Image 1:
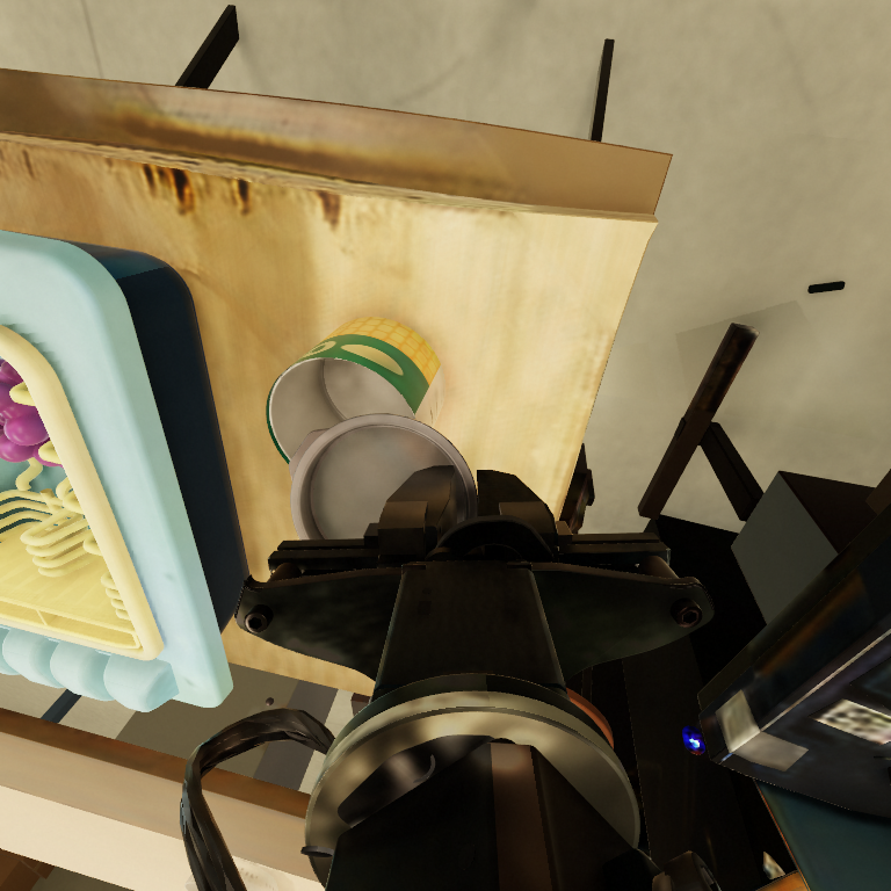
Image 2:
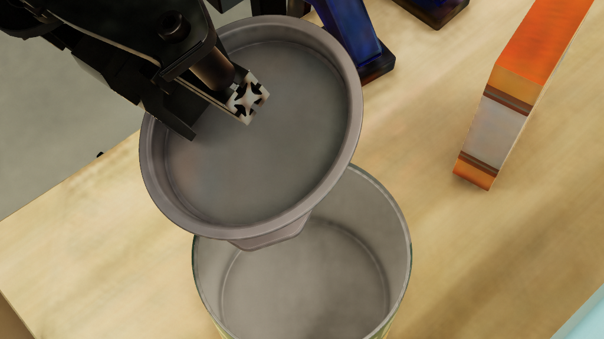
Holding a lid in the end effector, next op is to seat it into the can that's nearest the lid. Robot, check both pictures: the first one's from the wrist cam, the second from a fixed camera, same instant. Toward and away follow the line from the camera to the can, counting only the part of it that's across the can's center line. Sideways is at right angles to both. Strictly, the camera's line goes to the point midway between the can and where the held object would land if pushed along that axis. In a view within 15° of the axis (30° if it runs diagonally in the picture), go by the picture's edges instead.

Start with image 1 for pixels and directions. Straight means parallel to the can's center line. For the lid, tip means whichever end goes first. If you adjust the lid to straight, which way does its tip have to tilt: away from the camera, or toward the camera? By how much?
Toward the camera, 19.7 degrees

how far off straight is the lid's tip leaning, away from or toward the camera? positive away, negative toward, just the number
+19.7°
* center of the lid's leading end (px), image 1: (388, 499)
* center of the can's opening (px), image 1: (344, 432)
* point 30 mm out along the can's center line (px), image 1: (312, 475)
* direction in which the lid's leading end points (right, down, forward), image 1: [0.04, -0.25, 0.97]
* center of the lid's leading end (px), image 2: (256, 133)
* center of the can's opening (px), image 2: (301, 250)
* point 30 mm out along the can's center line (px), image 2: (299, 208)
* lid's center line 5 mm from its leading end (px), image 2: (249, 126)
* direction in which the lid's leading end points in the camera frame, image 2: [0.33, 0.33, 0.89]
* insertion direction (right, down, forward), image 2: [0.02, 0.47, 0.88]
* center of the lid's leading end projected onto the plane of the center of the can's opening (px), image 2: (263, 176)
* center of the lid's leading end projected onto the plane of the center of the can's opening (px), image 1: (407, 459)
